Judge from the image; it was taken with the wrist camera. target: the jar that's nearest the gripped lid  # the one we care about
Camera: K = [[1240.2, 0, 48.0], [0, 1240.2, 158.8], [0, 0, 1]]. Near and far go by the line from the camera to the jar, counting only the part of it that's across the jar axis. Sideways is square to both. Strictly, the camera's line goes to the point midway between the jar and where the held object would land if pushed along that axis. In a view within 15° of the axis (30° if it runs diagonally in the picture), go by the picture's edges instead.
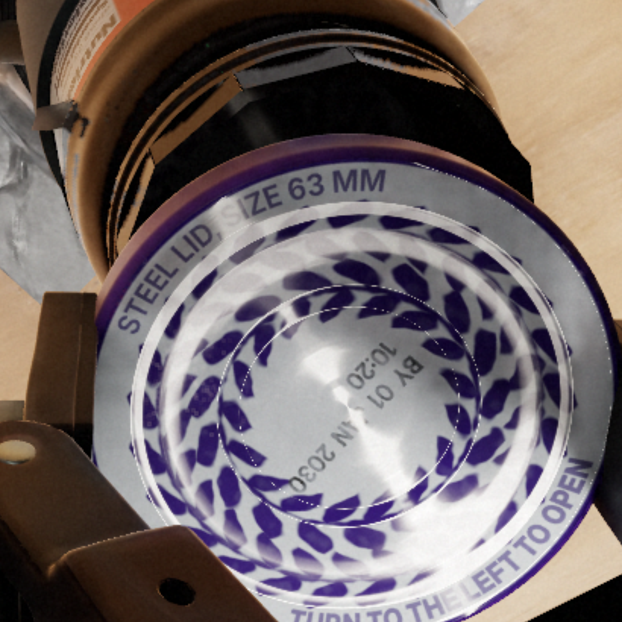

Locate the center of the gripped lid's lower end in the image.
(334, 379)
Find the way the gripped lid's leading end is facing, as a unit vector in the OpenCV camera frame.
[0.03, -0.24, 0.97]
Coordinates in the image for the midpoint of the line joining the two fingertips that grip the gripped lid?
(323, 356)
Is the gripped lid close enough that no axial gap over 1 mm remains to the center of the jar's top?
no
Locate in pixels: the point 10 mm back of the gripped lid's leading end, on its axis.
(350, 413)
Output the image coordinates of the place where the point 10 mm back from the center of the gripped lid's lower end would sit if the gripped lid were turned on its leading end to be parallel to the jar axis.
(356, 426)
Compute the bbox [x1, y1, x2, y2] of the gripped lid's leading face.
[81, 133, 593, 603]
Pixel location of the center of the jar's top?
(332, 262)
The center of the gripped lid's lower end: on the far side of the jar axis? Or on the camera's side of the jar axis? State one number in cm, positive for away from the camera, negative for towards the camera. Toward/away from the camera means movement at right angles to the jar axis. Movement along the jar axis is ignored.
+0.4
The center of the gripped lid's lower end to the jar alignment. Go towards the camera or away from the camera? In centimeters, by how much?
towards, 0.4 cm
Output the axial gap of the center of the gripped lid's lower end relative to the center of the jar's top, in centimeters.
1.9 cm
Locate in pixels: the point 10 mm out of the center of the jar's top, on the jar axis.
(352, 298)
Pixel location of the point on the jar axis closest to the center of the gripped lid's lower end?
(370, 332)
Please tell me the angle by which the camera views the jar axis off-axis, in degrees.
33°
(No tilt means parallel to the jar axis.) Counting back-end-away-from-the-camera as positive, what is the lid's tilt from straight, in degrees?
-11 degrees
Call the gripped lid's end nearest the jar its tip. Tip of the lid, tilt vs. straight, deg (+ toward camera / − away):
-11°
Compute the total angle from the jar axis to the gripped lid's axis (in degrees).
11°
